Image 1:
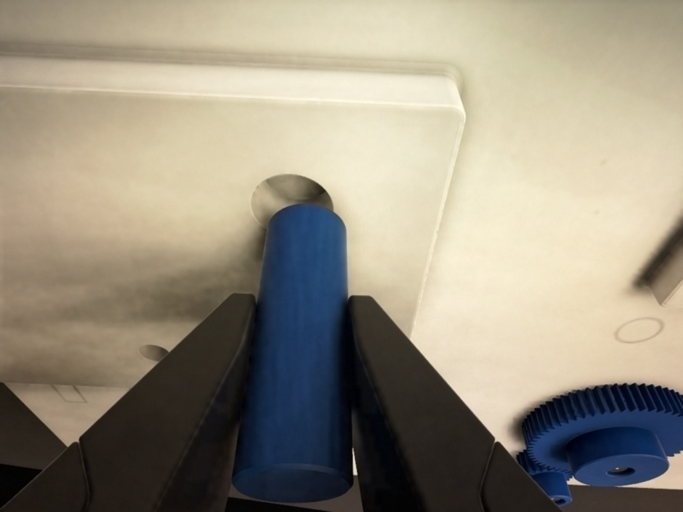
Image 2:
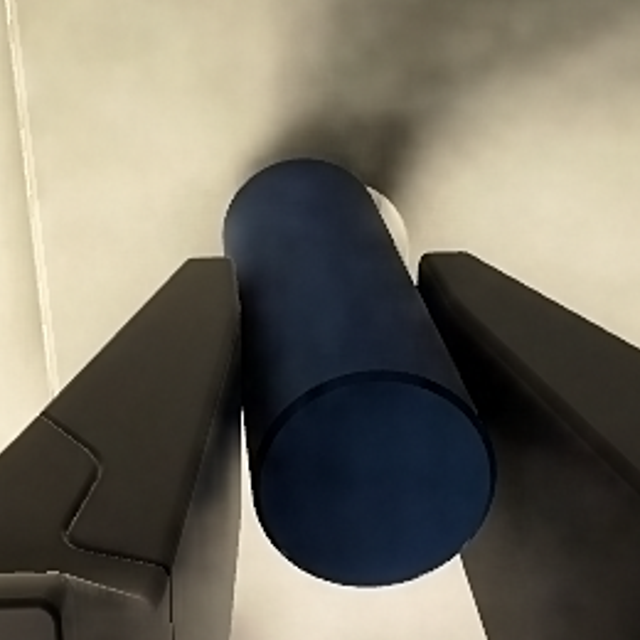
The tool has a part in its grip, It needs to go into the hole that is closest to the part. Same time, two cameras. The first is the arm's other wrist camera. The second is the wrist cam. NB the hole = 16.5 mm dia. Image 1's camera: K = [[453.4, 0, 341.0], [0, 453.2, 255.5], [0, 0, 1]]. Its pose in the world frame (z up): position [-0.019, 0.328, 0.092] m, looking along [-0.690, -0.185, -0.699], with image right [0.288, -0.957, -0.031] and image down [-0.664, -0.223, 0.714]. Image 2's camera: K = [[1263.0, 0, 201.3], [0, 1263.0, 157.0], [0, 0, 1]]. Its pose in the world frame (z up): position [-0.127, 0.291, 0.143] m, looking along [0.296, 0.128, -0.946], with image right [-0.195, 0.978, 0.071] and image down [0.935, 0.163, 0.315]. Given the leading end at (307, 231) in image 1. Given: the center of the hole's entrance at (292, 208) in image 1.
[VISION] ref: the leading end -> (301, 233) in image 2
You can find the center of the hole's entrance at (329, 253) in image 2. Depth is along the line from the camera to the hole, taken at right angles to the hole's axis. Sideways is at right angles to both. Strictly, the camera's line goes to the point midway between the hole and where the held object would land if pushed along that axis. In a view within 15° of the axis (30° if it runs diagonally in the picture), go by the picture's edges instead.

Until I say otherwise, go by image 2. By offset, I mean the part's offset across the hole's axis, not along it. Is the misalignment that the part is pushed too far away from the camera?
No

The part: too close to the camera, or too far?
Too close

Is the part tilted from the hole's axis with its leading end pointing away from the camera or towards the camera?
away

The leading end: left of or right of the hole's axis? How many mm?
left, 1.9 mm

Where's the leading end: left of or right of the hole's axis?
left
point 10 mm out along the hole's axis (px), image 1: (286, 242)
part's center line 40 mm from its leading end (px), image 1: (296, 421)
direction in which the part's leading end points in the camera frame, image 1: [-0.01, -0.74, 0.67]
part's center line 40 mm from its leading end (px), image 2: (355, 420)
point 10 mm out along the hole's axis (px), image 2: (345, 292)
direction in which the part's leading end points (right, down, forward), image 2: [-0.02, -0.29, 0.96]
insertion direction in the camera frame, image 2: [-0.07, -0.31, 0.95]
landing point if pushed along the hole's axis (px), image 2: (297, 223)
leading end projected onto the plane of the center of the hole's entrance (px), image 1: (308, 223)
